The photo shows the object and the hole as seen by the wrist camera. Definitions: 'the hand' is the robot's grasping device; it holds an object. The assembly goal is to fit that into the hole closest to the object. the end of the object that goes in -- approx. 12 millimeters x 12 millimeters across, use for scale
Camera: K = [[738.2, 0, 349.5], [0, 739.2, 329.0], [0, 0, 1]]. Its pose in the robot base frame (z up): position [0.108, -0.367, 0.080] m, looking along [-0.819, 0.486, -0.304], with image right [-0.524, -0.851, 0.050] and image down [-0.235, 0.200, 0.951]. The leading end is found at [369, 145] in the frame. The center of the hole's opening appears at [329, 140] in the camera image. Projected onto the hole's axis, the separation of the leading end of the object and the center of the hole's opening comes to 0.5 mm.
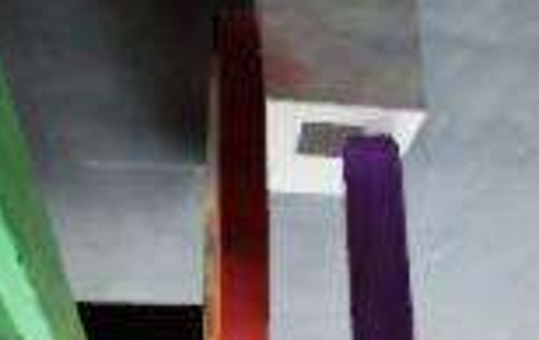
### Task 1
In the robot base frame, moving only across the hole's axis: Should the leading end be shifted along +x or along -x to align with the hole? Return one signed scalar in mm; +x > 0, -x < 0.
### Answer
+5.8
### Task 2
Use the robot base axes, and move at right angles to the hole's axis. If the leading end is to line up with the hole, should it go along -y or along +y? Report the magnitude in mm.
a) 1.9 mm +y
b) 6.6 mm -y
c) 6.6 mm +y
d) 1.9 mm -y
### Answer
c
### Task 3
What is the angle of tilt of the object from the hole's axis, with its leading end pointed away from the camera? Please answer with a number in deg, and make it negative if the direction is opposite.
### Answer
-2
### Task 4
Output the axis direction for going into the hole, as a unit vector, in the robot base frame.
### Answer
[0.00, 0.00, -1.00]
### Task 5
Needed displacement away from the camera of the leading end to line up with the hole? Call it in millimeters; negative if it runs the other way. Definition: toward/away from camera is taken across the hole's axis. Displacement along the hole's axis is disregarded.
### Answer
-1.7
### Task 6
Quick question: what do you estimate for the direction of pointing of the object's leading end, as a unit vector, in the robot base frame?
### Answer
[0.04, -0.02, -1.00]
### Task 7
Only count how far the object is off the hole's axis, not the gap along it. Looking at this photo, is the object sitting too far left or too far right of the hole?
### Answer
It's sitting too far right.
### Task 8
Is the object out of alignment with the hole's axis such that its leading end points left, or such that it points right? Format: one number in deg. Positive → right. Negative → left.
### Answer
0
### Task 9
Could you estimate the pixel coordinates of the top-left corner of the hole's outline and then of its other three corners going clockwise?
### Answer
[302, 120], [366, 125], [353, 159], [293, 155]
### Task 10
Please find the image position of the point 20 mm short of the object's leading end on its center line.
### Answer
[375, 232]
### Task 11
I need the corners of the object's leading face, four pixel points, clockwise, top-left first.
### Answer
[345, 134], [394, 131], [393, 155], [347, 158]
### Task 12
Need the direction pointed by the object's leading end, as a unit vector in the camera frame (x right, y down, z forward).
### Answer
[-0.05, -0.96, 0.26]
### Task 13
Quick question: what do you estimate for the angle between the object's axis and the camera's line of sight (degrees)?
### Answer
61
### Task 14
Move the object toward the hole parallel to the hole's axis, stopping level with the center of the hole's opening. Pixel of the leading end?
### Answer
[369, 142]
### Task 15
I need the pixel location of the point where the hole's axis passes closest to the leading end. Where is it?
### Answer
[329, 143]
